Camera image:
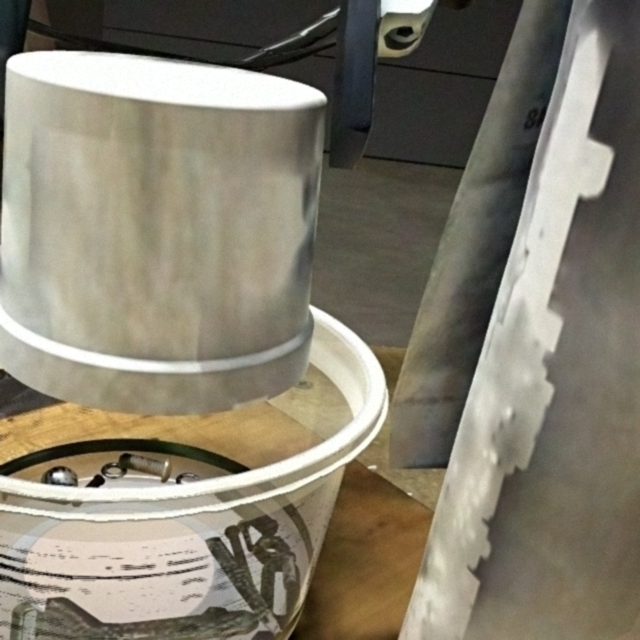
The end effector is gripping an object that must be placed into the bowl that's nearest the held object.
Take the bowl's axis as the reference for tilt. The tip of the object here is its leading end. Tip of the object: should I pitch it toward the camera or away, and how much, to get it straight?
Away, 2°

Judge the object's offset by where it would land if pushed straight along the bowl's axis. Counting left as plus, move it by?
4.9 mm

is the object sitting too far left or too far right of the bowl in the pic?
too far right
